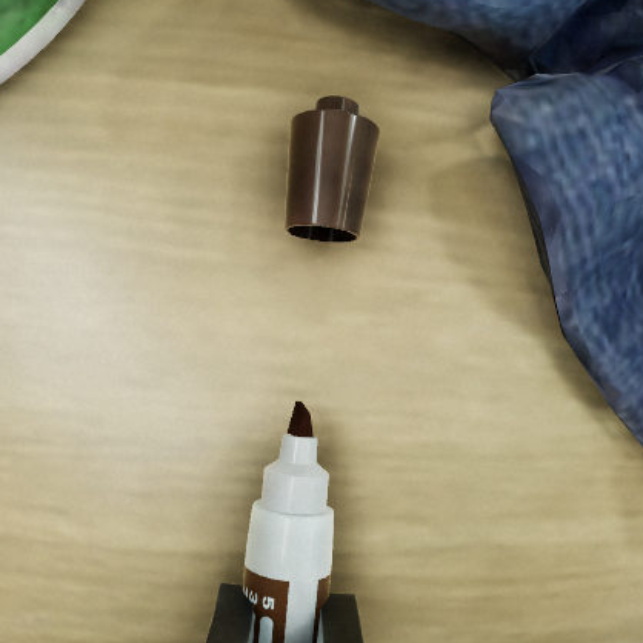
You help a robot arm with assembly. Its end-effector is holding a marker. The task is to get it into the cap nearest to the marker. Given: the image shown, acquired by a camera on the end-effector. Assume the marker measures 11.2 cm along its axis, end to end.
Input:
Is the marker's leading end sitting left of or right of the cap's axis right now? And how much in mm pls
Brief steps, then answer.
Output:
Leading end at (302, 401), cap at (322, 234)
Gap along the axis ≈ 33.3 mm
Pushed straight in, it lands at (321, 232)
Its miss has a component of 0.9 px left
Scale that way ≈ 5.05 px/mm
Offset = 0.9 / 5.05 = 0.2 mm
Answer: left, 0.2 mm
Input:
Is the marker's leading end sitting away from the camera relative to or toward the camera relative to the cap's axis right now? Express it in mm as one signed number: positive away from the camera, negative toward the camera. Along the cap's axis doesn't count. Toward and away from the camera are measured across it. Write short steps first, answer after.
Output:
Leading end at (302, 401), cap at (322, 234)
Gap along the axis ≈ 33.3 mm
Pushed straight in, it lands at (321, 232)
Its miss has a component of 2.1 px toward the camera
Scale that way ≈ 1.07 px/mm
Offset = 2.1 / 1.07 = 2.0 mm
Answer: -2.0
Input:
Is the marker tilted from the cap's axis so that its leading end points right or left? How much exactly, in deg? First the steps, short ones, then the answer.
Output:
Leading end at (302, 401)
30 mm back along its center line: (288, 551)
If it were straight, that would be at (287, 550)
The difference has a component of 1.3 px right
At about 5.1 px/mm, that's 1.3 / 5.1 = 0.3 mm
Its rear end leans asin(0.3 / 30) = 1° that way, so its leading end points left
Answer: left, 1°
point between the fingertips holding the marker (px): (282, 629)
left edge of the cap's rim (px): (287, 230)
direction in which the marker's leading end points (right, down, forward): [0.10, -0.99, 0.12]
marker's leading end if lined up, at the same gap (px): (303, 401)
